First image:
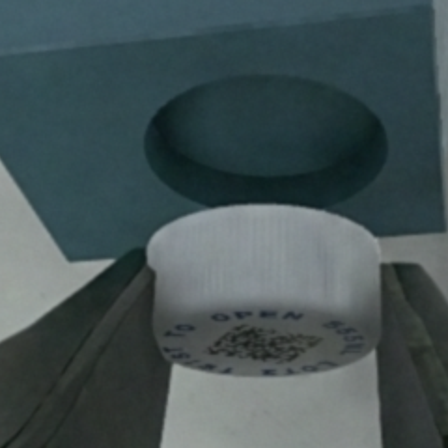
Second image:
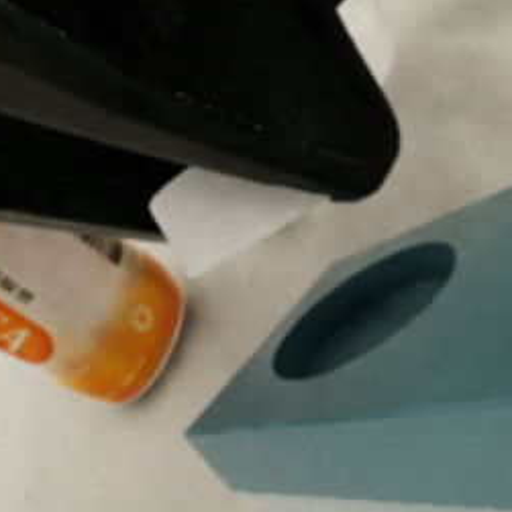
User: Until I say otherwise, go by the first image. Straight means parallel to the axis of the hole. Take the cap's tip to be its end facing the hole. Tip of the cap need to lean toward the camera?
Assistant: No
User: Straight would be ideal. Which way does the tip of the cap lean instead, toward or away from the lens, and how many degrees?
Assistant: Toward the lens, 7°
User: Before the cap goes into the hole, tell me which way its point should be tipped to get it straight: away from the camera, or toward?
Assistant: Away
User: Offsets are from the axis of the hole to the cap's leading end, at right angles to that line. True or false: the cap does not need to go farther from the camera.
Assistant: False
